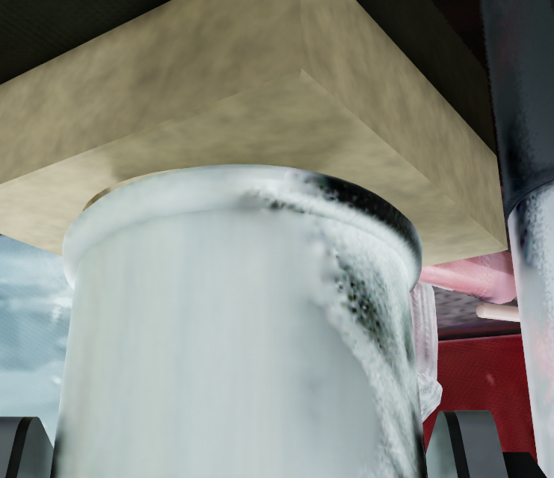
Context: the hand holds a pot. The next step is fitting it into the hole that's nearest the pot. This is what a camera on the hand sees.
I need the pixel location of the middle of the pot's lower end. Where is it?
[241, 256]

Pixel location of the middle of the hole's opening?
[223, 229]

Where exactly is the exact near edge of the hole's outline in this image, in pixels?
[222, 166]

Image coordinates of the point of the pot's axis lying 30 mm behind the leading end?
[239, 416]

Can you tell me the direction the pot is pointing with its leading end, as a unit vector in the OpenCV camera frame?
[0.02, -0.88, 0.47]

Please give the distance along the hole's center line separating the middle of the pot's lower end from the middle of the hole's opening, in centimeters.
1.86 cm

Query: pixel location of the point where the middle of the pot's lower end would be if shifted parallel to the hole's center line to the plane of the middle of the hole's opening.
[242, 166]

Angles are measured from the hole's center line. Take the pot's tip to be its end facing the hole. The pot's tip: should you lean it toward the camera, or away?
toward

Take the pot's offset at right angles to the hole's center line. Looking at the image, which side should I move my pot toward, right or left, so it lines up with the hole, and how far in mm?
Left, 3.8 mm

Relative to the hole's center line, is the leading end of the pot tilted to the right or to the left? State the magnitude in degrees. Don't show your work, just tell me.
0°

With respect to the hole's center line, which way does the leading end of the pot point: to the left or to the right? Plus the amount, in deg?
0°

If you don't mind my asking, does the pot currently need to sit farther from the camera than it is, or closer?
farther

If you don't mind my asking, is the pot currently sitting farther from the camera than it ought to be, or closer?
closer
